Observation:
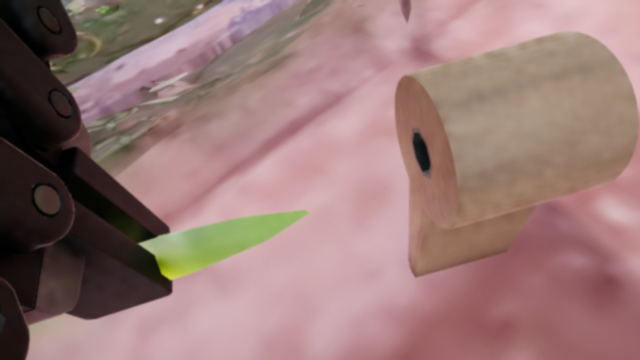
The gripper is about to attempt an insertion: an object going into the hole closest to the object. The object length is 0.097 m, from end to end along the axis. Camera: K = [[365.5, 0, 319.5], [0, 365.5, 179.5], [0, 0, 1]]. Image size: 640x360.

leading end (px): (308, 211)
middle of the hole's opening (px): (421, 153)
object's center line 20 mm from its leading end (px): (232, 235)
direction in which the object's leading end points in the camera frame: [0.95, -0.30, 0.01]
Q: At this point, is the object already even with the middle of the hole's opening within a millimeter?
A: no
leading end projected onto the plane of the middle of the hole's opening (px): (437, 175)
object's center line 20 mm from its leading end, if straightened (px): (231, 233)
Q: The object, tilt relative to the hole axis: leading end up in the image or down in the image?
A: up
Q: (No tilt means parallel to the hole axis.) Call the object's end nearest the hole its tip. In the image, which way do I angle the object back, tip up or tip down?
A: Tip down
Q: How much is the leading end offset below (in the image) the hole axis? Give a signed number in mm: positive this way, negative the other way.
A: 6.9
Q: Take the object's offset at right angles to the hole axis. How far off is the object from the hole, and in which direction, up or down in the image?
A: 6.9 mm down
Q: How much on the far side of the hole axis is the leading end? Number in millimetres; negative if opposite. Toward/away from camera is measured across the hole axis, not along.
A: -8.0
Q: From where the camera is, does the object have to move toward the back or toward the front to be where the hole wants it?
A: back
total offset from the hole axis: 10.5 mm
